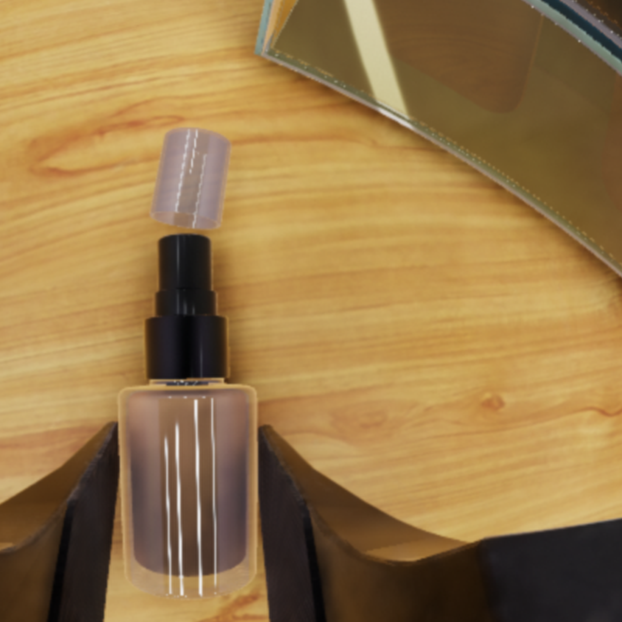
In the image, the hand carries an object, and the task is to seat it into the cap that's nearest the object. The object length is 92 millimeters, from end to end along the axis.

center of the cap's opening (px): [184, 220]
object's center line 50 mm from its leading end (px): [187, 425]
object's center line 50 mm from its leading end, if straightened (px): [156, 421]
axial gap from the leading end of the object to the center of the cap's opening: 5 mm
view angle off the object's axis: 76.1°
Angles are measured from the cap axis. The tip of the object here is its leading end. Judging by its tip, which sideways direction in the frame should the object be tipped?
Right
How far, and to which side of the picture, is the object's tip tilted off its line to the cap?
9.6° to the left
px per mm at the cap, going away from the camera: 0.8
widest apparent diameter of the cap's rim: 65 px
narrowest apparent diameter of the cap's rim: 13 px
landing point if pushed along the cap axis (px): [187, 221]
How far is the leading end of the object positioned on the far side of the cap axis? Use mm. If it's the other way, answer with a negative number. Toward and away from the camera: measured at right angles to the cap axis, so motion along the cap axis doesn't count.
0
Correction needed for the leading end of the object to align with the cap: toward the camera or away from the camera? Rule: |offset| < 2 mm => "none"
none
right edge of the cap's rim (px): [217, 225]
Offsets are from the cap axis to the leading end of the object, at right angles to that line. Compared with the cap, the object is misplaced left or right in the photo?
Right
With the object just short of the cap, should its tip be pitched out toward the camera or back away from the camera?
Out toward the camera
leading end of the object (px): [184, 239]
